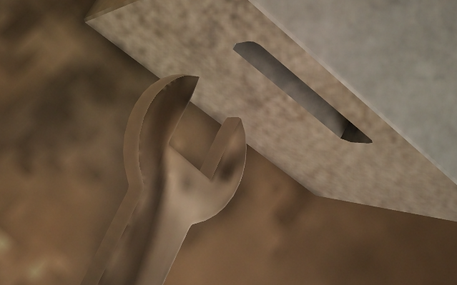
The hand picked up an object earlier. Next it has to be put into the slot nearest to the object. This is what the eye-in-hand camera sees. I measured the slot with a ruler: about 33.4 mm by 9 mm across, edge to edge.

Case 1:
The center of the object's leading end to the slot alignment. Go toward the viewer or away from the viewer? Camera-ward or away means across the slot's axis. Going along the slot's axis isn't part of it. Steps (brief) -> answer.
Leading end at (213, 97), slot at (303, 95)
Gap along the axis ≈ 4.9 mm
Pushed straight in, it lands at (224, 78)
Its miss has a component of 23.1 px away from the viewer
Scale that way ≈ 1.72 px/mm
Offset = 23.1 / 1.72 = 13.4 mm
Final answer: toward
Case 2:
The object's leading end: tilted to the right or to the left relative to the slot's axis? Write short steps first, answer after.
Leading end at (213, 97)
30 mm back along its center line: (152, 227)
If it were straight, that would be at (139, 225)
The difference has a component of 13.9 px to the right
At about 5.23 px/mm, that's 13.9 / 5.23 = 2.7 mm
Its back end leans asin(2.7 / 30) = 5° that way, so its leading end points to the left
Final answer: left
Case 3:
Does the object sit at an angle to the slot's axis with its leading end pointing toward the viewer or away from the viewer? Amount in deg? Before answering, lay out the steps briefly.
If it were straight, the object would be seen about 73° from end-on
It's seen about 64° from end-on
Its back end leans 73 - 64 = 9° toward the viewer, so its leading end points away from the viewer
Final answer: 9° away
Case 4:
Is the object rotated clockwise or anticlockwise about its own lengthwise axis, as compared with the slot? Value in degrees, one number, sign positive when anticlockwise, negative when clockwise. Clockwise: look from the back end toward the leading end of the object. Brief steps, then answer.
Across its leading end, its midline runs from (184, 69) to (239, 123)
Matched to the slot, that would run from (178, 70) to (246, 123)
So it's rolled about 13° clockwise
Final answer: -13
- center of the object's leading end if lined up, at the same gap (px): (292, 117)
